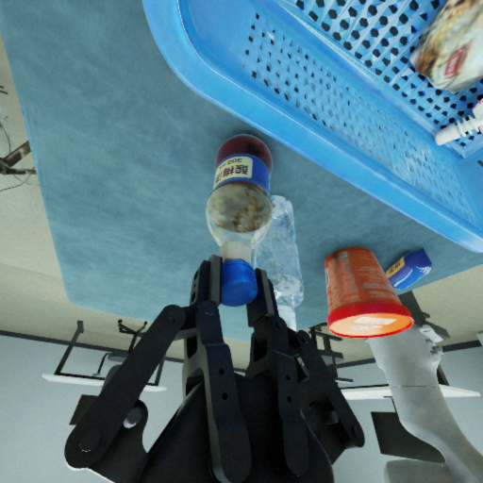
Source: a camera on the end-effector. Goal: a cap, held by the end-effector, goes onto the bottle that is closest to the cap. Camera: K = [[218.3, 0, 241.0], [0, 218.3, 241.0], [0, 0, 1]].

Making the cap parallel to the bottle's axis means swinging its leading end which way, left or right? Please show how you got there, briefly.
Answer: Leading end at [234, 274]
10 mm back along its center line: [235, 285]
If it were straight, that would be at [232, 287]
The difference has a component of 2.2 px right
At about 1.43 px/mm, that's 2.2 / 1.43 = 1.5 mm
Its tail end leans asin(1.5 / 10) = 9° that way, so its leading end points left
Final answer: Right
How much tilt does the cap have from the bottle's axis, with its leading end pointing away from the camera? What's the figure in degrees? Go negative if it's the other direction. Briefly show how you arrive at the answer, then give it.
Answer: If it were straight, the cap would be seen about 60° from end-on
It's seen about 49° from end-on
Its tail end leans 60 - 49 = 11° closer to the camera, so its leading end points farther from the camera
Final answer: 11
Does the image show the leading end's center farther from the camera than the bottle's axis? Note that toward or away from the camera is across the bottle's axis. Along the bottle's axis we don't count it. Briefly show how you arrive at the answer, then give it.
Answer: Leading end at [234, 274], bottle at [234, 267]
Gap along the axis ≈ 5.3 mm
Pushed straight on, it lands at [234, 268]
Its miss has a component of 1.5 px farther from the camera
Scale that way ≈ 0.71 px/mm
Offset = 1.5 / 0.71 = 2.1 mm
Final answer: Yes
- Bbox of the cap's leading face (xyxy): [213, 259, 254, 288]
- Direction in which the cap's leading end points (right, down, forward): [-0.11, -0.64, 0.76]
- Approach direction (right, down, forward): [0.06, -0.78, 0.63]
